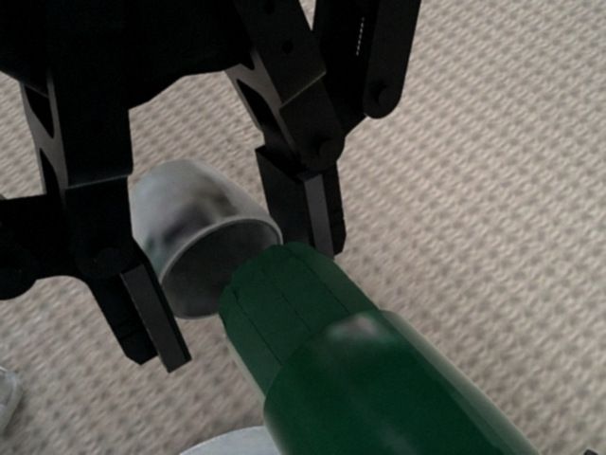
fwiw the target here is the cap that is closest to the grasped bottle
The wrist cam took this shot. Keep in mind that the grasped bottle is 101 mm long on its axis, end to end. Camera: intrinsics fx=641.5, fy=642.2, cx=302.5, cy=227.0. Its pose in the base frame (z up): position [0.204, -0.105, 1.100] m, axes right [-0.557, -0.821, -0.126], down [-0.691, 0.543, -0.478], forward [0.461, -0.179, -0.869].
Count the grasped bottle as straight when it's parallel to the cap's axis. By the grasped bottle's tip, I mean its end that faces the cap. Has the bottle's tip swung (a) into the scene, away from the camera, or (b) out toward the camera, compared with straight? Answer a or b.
a
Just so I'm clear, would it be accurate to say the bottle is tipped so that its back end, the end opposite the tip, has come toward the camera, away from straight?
Yes
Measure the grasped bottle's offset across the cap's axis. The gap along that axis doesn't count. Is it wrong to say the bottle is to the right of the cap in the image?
No
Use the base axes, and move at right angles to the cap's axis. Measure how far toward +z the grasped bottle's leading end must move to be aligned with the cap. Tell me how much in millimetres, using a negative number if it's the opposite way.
-10.1
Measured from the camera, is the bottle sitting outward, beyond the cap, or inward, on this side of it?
Inward
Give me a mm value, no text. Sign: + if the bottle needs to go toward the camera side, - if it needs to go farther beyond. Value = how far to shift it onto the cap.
-9.6
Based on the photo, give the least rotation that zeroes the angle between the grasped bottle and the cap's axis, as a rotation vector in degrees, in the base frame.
[0, -11, 0]
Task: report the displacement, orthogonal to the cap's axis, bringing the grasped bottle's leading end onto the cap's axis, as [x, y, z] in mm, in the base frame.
[-1.2, 6.6, -10.1]
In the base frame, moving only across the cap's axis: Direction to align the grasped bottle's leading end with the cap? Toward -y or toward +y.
+y
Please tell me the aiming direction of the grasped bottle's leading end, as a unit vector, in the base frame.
[0.95, -0.01, -0.31]
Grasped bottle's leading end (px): [273, 292]
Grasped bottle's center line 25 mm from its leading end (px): [326, 360]
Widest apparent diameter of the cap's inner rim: 127 px
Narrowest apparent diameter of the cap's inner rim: 73 px
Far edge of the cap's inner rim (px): [243, 298]
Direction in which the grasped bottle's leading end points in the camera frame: [-0.48, -0.51, 0.71]
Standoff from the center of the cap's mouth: 20.9 mm
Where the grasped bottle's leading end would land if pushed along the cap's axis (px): [232, 237]
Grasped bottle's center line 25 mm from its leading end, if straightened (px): [331, 370]
